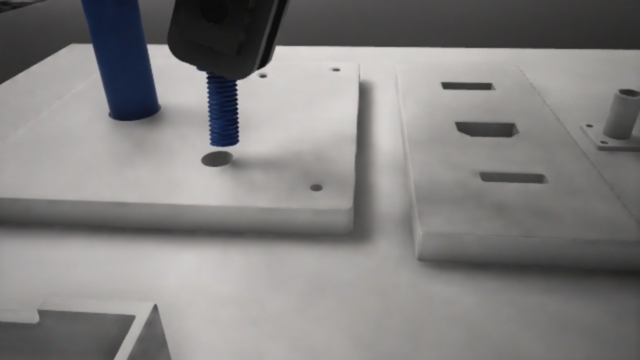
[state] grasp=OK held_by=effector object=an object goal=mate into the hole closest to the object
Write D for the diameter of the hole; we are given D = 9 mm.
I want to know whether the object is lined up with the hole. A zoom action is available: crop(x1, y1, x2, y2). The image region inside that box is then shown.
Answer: crop(140, 60, 280, 200)
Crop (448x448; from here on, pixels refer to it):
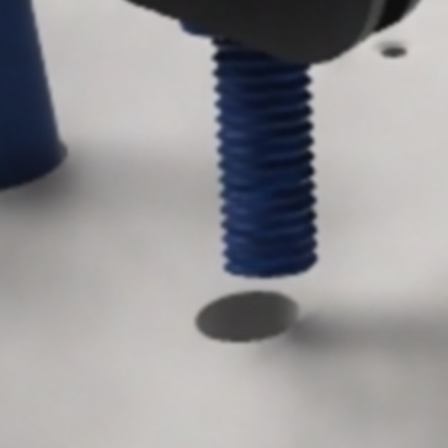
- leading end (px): (270, 266)
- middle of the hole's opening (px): (248, 315)
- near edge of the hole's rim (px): (251, 340)
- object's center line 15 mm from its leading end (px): (263, 94)
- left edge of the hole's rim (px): (196, 321)
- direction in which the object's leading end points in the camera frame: [-0.02, 0.94, 0.33]
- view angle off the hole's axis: 62°
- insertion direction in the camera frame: [0.01, 0.85, 0.53]
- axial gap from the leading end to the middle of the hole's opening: 5 mm
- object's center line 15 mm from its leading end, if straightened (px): (249, 105)
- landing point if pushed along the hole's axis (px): (277, 316)

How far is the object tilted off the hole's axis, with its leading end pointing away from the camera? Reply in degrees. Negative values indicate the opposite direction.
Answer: -12

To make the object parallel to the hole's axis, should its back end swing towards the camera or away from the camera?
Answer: towards

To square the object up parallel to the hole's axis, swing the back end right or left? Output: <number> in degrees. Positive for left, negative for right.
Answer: +5
